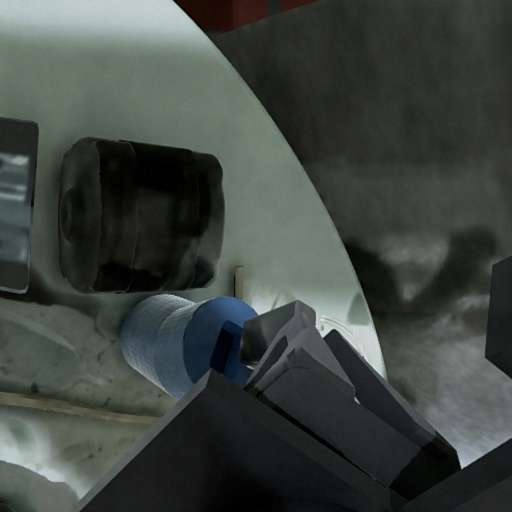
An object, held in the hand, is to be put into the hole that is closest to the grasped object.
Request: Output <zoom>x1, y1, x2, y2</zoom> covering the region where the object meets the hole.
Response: <zoom>180, 290, 280, 390</zoom>
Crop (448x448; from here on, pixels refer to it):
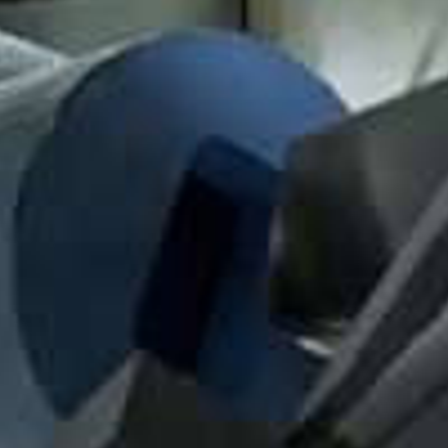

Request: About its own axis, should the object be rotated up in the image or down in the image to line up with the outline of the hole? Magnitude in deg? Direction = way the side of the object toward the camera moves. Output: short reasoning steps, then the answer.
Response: Across its leading end, its midline runs from (297, 347) to (324, 156)
Matched to the hole, that would run from (290, 344) to (330, 159)
So it's rolled about 5° down in the image
Final answer: Up, 5°

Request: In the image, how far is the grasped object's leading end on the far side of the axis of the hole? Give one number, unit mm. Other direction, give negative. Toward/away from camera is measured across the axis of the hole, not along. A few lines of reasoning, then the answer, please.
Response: Leading end at (311, 249), hole at (224, 265)
Gap along the axis ≈ 15.9 mm
Pushed straight in, it lands at (225, 262)
Its miss has a component of 1.4 px farther from the camera
Scale that way ≈ 7.42 px/mm
Offset = 1.4 / 7.42 = 0.2 mm
Final answer: 0.2

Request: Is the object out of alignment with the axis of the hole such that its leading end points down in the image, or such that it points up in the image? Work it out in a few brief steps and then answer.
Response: Leading end at (311, 249)
10 mm back along its center line: (375, 227)
If it were straight, that would be at (369, 240)
The difference has a component of 12.4 px up in the image
At about 9.91 px/mm, that's 12.4 / 9.91 = 1.3 mm
Its tail end leans asin(1.3 / 10) = 7° that way, so its leading end points down in the image
Final answer: Down
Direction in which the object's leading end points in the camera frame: [-0.67, 0.35, 0.65]
